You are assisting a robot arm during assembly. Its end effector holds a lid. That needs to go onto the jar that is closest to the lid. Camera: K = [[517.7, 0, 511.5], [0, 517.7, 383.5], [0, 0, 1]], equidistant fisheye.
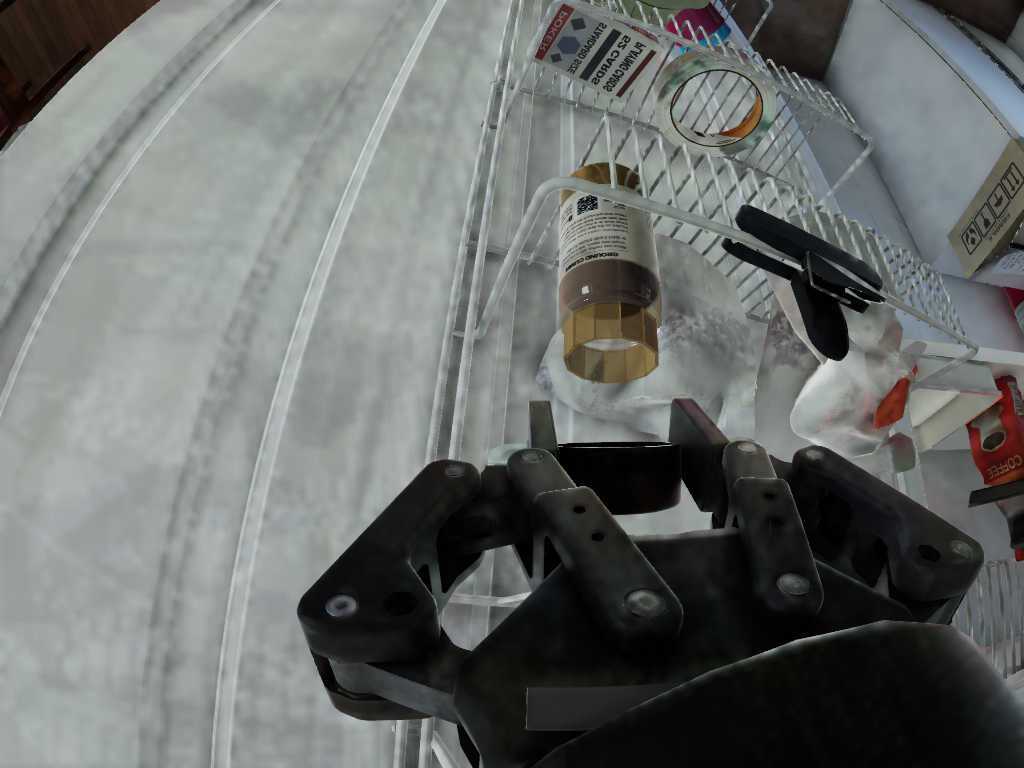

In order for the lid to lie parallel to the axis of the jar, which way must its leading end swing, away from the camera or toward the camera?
away

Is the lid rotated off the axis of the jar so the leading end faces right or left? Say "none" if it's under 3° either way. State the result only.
none

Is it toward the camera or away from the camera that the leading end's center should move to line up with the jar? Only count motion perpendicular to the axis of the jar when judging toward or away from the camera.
away

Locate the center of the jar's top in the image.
x=612, y=362

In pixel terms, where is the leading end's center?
x=613, y=444

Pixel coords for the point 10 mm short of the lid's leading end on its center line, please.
x=613, y=475

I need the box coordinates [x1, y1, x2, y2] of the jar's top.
[564, 336, 659, 383]

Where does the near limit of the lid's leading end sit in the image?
x=613, y=447

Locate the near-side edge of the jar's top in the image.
x=611, y=336

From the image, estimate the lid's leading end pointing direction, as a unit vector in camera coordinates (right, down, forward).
[0.00, -1.00, 0.08]

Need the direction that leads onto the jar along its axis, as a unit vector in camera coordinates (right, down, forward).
[0.07, -0.89, 0.45]

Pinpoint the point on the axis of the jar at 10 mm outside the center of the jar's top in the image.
x=612, y=384

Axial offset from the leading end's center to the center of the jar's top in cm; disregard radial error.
4.3 cm

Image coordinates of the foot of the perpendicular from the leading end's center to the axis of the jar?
x=612, y=465

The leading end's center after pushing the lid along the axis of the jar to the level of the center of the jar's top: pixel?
x=612, y=331
